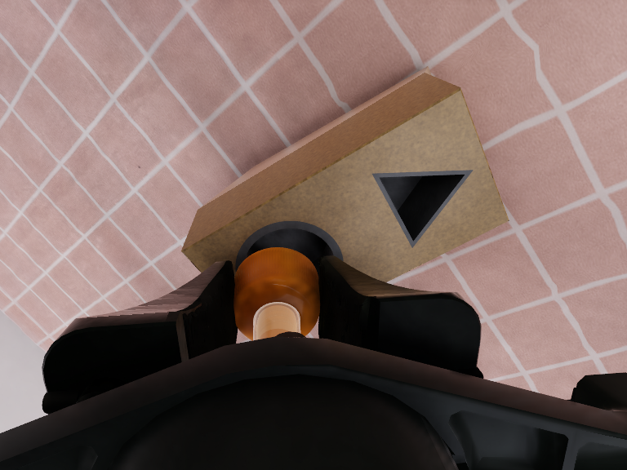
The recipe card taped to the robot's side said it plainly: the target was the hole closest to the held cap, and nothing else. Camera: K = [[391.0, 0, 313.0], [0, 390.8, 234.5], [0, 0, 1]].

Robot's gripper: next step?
Swing the held cap's rear end 3° away from the camera, pivoting on its leading end. Move the held cap 5.4 mm right. Then guide it straight in.
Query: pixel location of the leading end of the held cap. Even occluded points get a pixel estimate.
(276, 282)
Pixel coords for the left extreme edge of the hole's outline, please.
(243, 270)
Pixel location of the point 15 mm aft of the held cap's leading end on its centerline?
(276, 306)
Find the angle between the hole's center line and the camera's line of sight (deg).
35°
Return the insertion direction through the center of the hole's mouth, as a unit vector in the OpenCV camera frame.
[-0.08, -0.50, 0.87]
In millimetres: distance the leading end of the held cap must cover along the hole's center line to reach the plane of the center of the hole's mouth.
9.3 mm
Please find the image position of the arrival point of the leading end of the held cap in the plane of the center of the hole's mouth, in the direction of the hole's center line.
(276, 268)
